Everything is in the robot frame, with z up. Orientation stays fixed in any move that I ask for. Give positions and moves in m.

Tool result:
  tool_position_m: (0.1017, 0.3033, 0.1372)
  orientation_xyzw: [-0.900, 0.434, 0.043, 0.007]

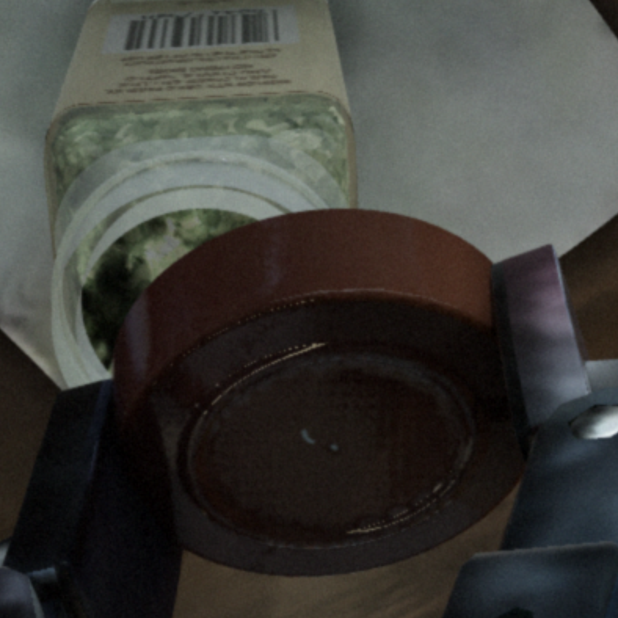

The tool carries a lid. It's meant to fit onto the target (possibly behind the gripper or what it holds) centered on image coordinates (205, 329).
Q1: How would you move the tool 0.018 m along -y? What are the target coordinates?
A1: (0.1017, 0.2853, 0.1372)
